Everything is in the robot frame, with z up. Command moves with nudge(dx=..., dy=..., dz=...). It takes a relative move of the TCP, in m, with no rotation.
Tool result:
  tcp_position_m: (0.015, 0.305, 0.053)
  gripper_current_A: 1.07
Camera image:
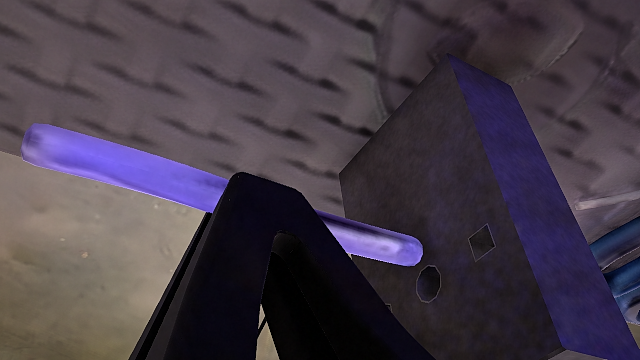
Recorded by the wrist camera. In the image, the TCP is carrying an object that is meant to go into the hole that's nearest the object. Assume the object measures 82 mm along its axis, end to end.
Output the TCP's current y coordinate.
0.305 m
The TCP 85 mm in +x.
nudge(dx=0.085, dy=0.000, dz=0.000)
